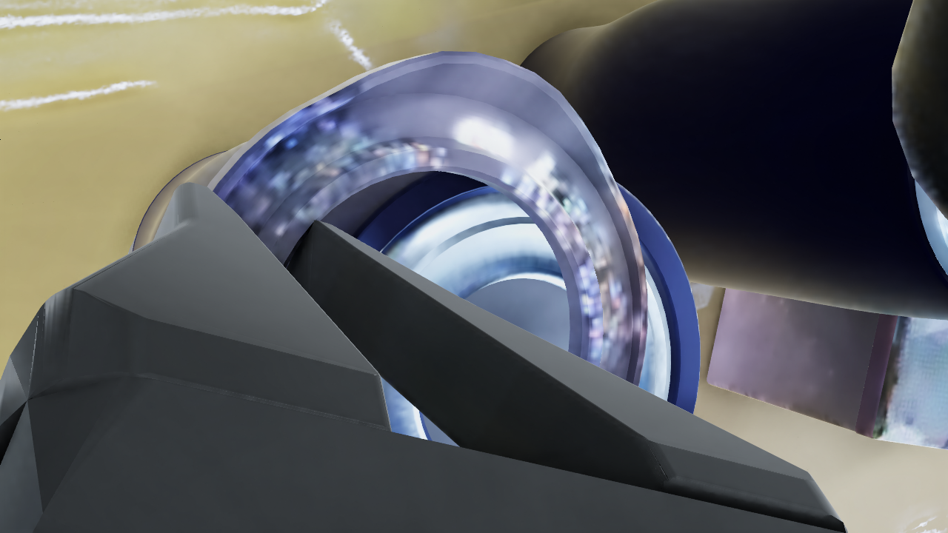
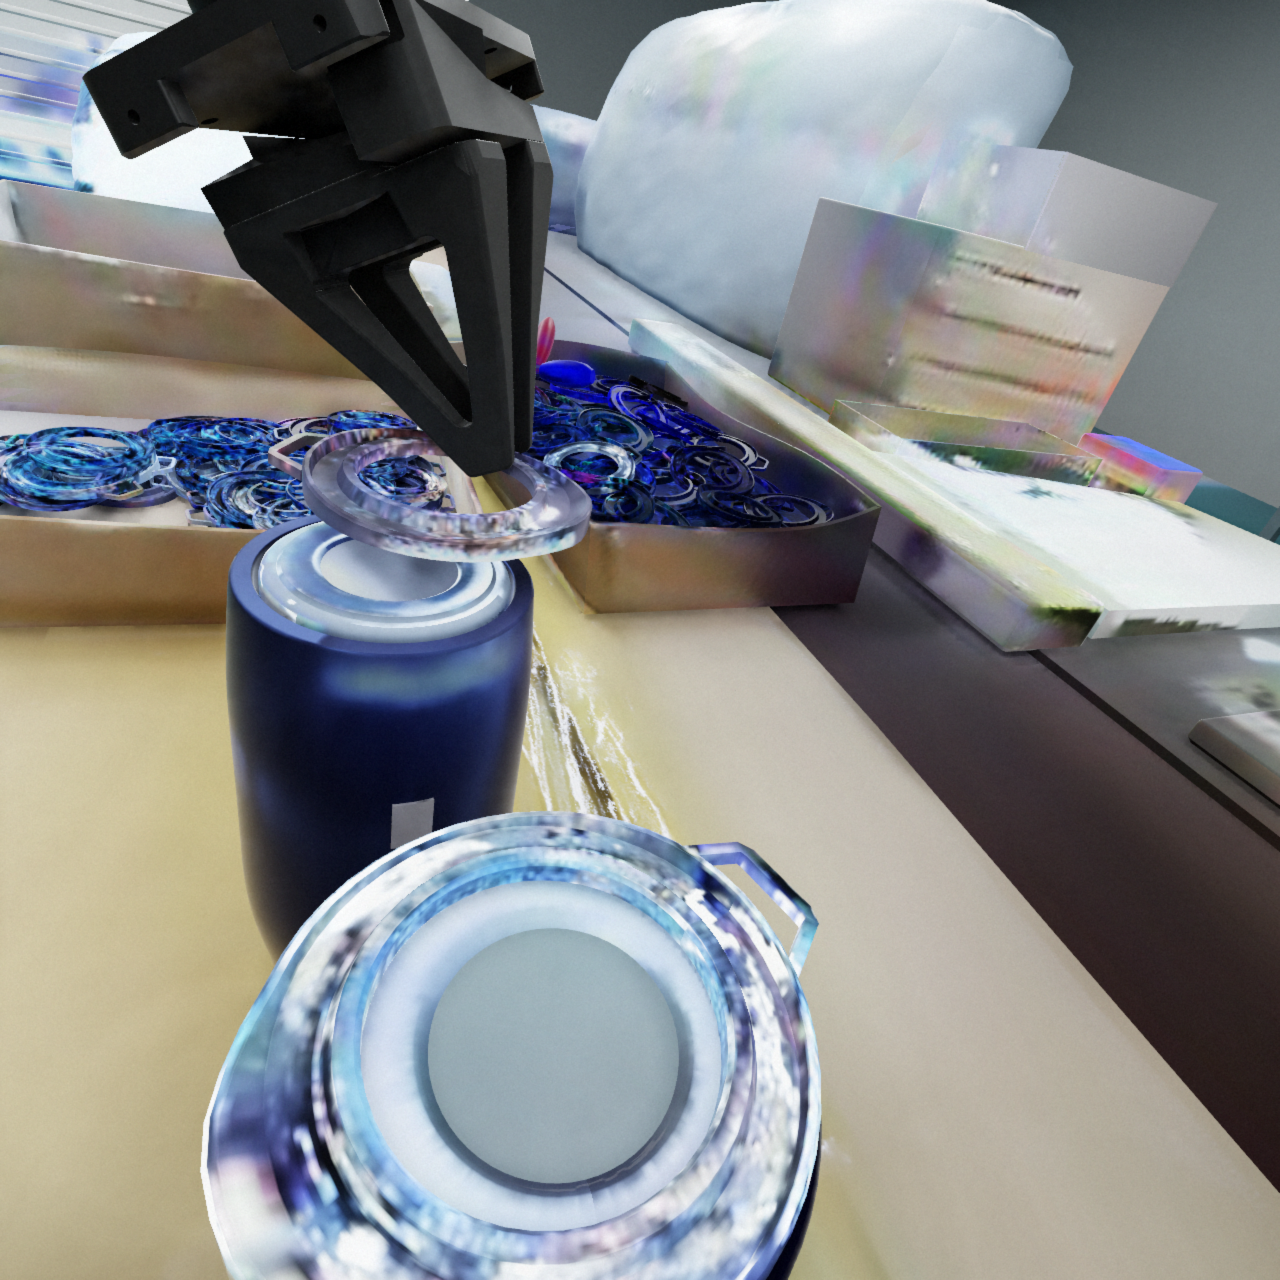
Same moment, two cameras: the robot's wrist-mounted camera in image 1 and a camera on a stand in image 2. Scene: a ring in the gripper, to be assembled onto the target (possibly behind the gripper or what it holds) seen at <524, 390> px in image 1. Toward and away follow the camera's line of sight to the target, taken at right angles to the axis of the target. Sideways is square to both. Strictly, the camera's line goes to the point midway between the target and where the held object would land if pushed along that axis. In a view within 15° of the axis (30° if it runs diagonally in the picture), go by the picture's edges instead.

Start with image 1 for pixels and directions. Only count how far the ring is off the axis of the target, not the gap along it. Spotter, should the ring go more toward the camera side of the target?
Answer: No
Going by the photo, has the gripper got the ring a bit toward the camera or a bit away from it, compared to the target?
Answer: A bit toward the camera, 24.0 mm.
